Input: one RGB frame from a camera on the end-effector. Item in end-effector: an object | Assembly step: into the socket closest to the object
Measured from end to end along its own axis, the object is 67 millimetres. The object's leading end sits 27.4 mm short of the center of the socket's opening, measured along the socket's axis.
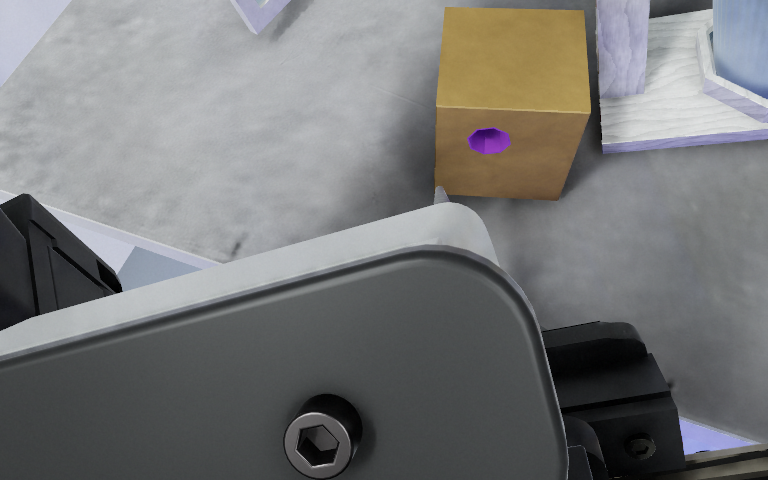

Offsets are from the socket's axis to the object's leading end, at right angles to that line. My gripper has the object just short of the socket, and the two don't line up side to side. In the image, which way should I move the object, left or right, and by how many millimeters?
Right, 18.5 mm

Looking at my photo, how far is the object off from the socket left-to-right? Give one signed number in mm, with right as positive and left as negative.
-18.5 mm

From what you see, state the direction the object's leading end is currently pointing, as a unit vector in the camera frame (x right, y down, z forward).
[-0.09, -0.85, 0.52]

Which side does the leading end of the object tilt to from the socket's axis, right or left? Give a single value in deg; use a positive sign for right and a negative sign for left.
-12

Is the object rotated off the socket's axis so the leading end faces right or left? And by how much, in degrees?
12° left

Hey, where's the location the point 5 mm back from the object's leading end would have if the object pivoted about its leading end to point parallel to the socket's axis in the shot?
(438, 198)

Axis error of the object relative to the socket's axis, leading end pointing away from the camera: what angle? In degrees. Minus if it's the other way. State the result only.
+3

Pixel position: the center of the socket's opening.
(488, 141)

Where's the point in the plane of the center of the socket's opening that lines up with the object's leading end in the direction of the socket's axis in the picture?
(443, 131)

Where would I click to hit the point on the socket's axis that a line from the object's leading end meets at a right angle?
(486, 197)

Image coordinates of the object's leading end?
(439, 187)

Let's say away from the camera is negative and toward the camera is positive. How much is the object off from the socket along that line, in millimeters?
+5.6 mm

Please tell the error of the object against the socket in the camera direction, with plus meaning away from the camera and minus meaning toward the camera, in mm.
-5.6 mm
